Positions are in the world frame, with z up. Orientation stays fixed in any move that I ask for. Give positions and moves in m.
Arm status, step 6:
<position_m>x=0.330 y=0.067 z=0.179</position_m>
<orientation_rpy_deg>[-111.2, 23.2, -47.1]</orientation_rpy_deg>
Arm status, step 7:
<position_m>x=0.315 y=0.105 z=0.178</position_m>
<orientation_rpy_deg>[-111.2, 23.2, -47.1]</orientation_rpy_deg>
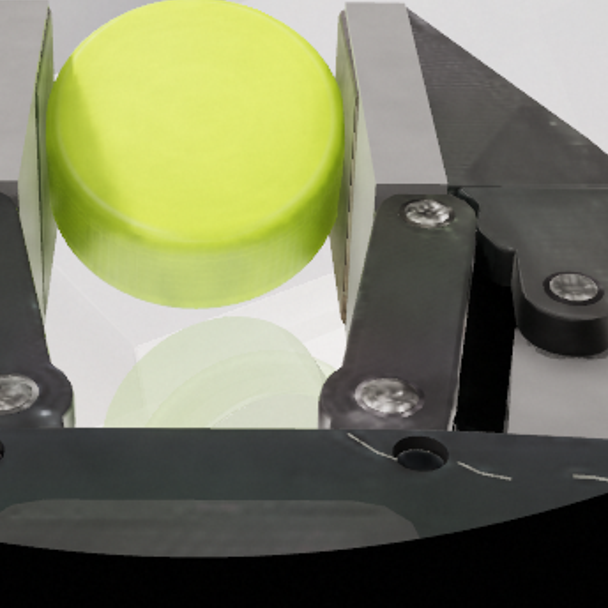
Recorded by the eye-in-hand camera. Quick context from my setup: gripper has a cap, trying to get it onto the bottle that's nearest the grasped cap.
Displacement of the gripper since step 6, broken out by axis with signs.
x=-0.015 y=0.038 z=-0.001
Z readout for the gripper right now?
0.178
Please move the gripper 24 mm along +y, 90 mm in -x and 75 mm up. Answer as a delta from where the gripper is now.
x=-0.090 y=0.024 z=0.075
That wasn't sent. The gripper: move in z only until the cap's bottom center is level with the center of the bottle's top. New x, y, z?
x=0.315 y=0.105 z=0.157
